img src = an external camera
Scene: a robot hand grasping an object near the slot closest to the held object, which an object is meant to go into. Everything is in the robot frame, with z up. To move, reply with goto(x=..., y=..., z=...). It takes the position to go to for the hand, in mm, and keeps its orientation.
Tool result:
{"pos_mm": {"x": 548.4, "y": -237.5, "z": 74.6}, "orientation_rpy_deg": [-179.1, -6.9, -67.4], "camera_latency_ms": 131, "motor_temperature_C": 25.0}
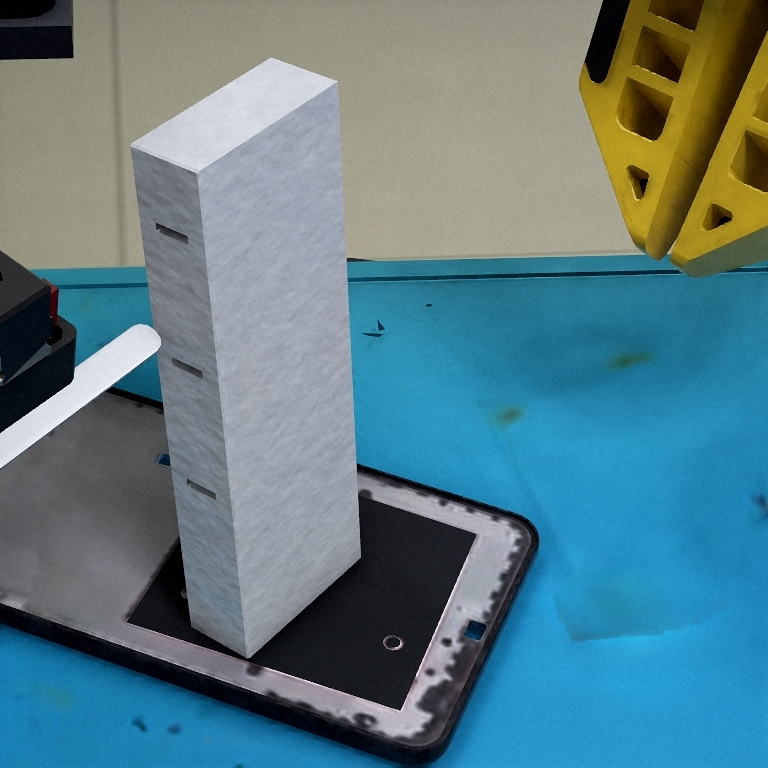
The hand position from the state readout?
{"x": 548.4, "y": -237.5, "z": 74.6}

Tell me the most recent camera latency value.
131 ms

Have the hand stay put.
goto(x=548.4, y=-237.5, z=74.6)
